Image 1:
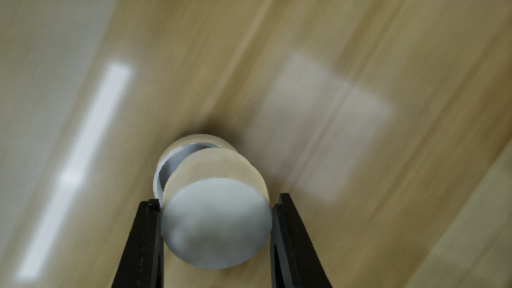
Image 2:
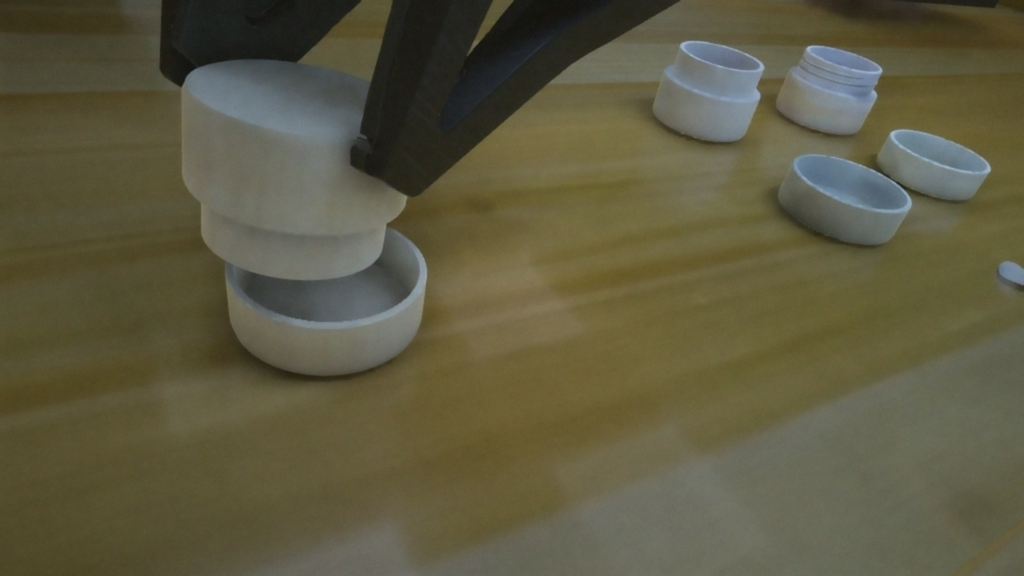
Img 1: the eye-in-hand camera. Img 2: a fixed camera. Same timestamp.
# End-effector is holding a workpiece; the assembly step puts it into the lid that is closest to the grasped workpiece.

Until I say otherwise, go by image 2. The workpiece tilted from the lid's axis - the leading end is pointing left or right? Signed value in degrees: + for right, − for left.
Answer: -5
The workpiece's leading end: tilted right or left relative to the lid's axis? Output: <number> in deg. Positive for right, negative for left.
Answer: -5
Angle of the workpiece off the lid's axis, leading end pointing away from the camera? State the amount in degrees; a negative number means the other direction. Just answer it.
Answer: -5
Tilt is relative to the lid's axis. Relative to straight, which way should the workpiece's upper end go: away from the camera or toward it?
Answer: Its upper end should go toward the camera.
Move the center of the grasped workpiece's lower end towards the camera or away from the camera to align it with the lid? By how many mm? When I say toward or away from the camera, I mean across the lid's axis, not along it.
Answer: 2 mm towards
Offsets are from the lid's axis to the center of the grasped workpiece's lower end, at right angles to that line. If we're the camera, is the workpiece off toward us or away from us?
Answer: away from us
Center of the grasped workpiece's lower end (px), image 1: (215, 184)
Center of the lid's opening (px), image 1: (200, 187)
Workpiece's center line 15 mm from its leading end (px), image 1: (216, 209)
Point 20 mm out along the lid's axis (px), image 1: (200, 213)
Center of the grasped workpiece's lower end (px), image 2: (296, 233)
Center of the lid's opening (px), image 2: (330, 263)
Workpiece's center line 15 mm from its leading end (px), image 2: (303, 150)
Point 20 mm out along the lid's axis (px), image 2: (331, 159)
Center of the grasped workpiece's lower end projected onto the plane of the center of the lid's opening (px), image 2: (296, 258)
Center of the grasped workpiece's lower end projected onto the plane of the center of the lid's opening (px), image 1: (214, 179)
